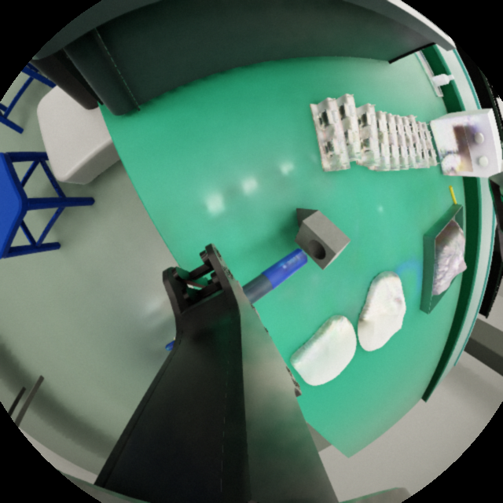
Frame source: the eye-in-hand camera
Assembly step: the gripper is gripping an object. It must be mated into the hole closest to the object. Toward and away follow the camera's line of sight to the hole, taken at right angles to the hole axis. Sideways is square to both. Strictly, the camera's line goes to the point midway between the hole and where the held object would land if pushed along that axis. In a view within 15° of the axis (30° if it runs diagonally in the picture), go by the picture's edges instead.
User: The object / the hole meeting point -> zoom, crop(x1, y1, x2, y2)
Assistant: crop(240, 200, 340, 300)
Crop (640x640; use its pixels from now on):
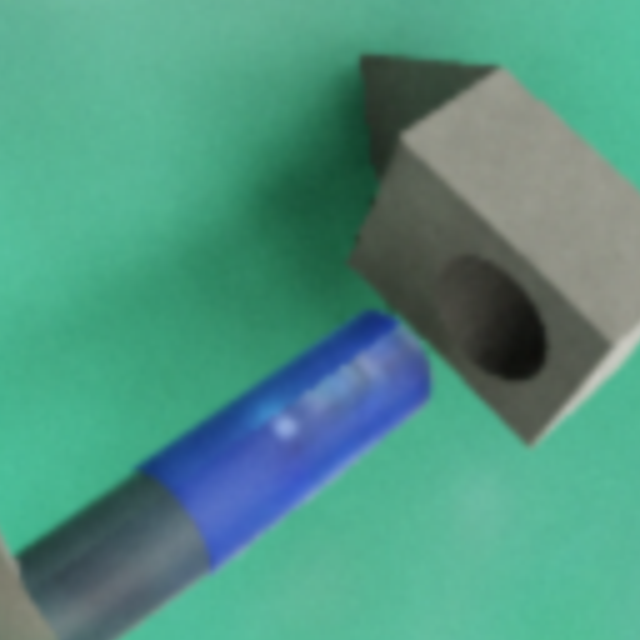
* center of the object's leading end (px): (395, 355)
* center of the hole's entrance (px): (489, 319)
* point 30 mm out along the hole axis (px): (342, 437)
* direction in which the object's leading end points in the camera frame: [0.79, -0.51, 0.34]
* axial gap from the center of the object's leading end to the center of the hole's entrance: 0.009 m
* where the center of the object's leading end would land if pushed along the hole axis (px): (437, 322)
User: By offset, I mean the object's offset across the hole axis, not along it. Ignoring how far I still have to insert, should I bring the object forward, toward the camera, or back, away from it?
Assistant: I should bring it forward.
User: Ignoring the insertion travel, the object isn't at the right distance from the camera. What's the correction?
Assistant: Bring it closer to the camera.
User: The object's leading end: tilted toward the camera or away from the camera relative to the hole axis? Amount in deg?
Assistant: toward, 1°
